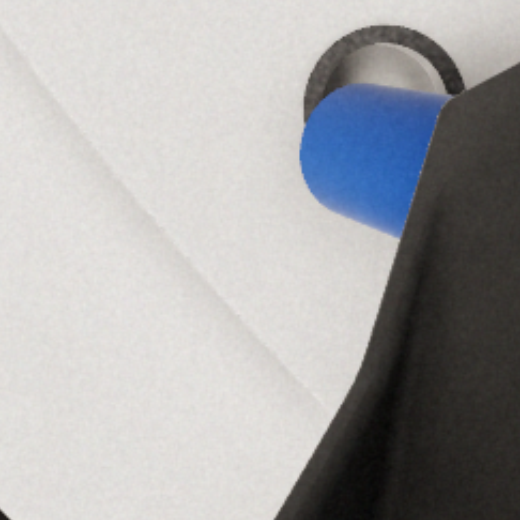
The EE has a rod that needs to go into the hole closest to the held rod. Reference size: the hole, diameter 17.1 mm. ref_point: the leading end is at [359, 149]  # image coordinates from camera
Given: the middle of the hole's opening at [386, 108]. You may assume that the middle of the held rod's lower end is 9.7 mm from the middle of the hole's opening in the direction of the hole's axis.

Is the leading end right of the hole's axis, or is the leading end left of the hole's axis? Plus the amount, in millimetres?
5.2 mm left
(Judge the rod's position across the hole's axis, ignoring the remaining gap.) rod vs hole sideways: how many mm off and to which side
5.2 mm, left
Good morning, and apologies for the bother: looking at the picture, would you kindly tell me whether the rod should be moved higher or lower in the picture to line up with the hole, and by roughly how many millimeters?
Higher, by 4.7 mm
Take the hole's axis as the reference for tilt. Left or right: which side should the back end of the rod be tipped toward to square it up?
Left
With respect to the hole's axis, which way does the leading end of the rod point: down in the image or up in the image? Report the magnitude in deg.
4° up
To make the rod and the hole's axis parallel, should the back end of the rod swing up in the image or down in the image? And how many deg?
4° up
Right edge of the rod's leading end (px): [416, 146]
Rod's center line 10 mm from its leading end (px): [403, 162]
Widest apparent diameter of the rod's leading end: 135 px
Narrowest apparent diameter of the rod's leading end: 117 px
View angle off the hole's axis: 11°
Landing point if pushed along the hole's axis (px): [347, 144]
